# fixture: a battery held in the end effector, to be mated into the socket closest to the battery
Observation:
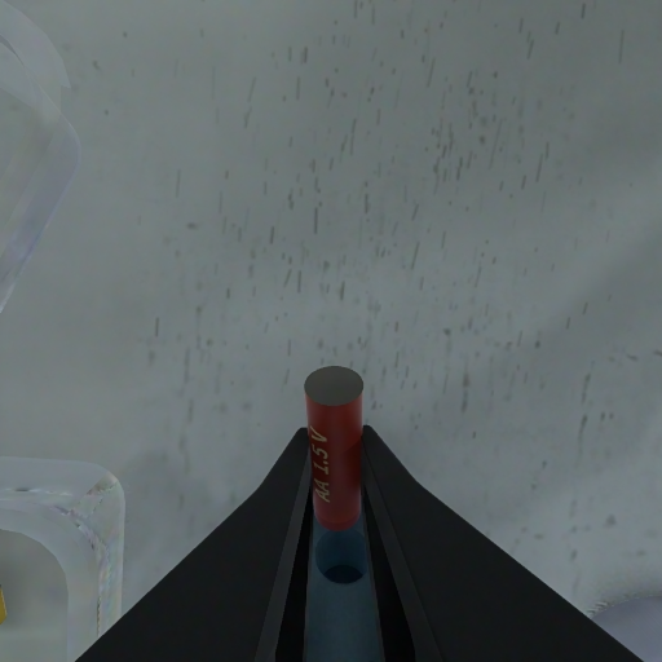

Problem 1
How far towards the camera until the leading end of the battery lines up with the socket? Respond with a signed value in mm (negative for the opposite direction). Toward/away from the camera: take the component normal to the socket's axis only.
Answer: +3.9
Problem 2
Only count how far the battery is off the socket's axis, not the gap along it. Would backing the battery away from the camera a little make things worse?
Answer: Yes
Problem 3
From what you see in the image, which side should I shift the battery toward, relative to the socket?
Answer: The right
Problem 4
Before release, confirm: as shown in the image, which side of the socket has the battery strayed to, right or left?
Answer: Left
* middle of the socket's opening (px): [343, 553]
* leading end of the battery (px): [337, 511]
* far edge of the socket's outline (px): [342, 527]
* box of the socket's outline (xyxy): [314, 527, 371, 583]
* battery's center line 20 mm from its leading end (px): [336, 467]
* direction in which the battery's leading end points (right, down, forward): [0.03, 0.83, 0.56]
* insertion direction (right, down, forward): [0.02, 0.83, 0.56]
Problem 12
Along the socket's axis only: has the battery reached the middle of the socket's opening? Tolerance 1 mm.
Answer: no
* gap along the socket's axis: 16.4 mm
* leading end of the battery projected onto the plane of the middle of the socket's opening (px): [337, 541]
